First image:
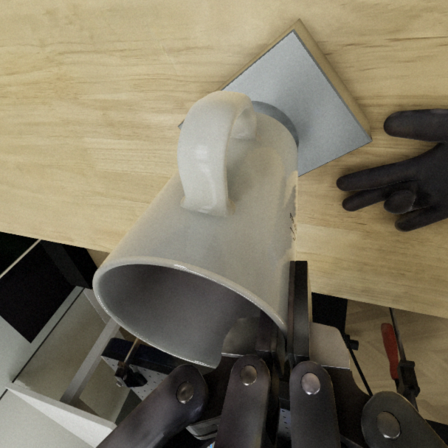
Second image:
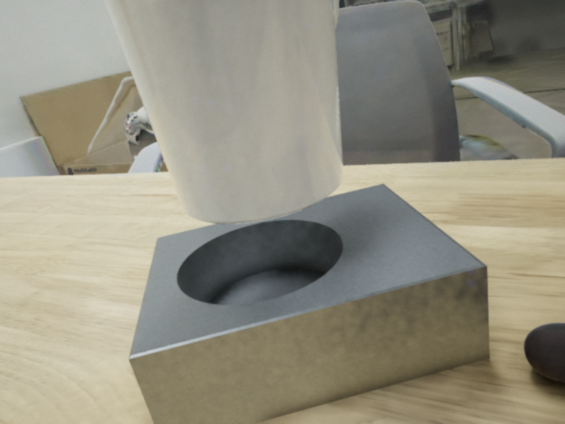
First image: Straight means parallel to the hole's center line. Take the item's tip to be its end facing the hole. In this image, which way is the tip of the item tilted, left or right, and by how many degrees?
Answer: Left, 2 degrees
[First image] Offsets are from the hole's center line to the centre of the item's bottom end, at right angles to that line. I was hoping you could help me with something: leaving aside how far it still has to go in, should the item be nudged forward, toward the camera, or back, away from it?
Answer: back
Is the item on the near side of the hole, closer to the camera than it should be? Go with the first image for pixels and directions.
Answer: Yes
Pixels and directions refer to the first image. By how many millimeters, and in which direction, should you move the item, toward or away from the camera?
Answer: 8.7 mm away from the camera
